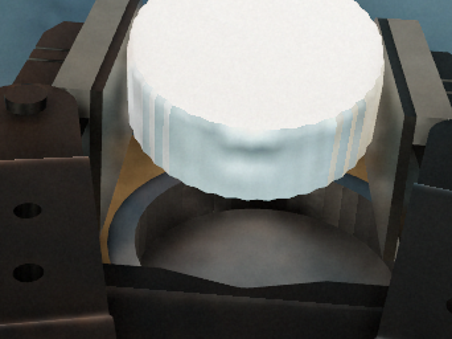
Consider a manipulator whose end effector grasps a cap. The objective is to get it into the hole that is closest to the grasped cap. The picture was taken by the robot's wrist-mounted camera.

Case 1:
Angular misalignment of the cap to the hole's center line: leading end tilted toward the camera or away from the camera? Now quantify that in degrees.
16° away

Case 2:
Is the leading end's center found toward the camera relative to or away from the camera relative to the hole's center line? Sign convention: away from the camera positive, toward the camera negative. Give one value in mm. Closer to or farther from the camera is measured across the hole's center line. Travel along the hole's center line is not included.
8.7
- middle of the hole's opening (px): (271, 239)
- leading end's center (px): (251, 106)
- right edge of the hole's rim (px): (406, 251)
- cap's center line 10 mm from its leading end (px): (256, 58)
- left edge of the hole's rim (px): (136, 226)
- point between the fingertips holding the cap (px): (253, 76)
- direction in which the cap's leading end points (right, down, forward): [-0.06, 0.78, 0.62]
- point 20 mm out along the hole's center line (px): (281, 127)
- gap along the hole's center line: 18.4 mm
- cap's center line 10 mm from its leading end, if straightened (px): (256, 49)
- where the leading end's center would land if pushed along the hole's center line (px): (243, 205)
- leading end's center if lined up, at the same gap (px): (280, 136)
